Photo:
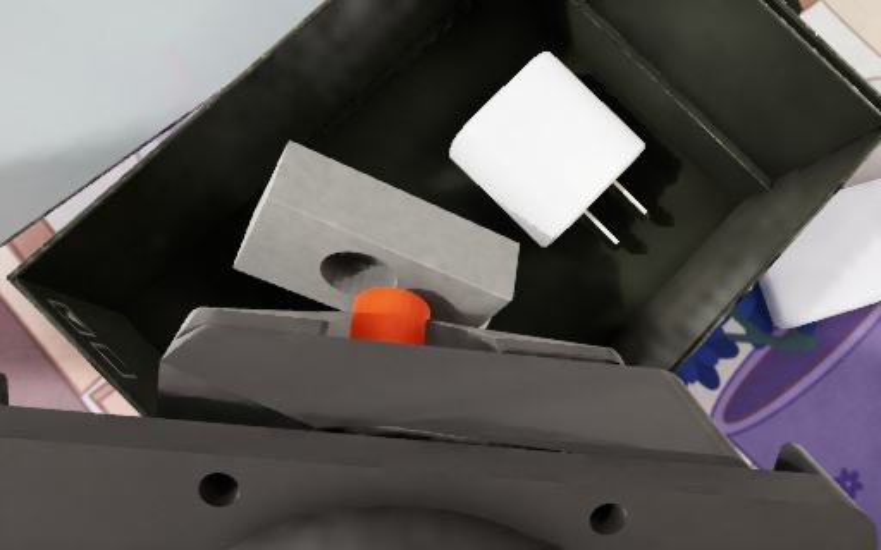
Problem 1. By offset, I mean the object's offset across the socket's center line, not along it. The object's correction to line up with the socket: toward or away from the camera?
Toward

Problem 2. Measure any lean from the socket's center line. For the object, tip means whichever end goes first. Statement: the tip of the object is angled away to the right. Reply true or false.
false

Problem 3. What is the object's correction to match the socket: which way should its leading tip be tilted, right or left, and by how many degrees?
Right, 3 degrees

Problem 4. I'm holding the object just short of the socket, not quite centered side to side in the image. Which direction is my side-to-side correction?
Leftward.
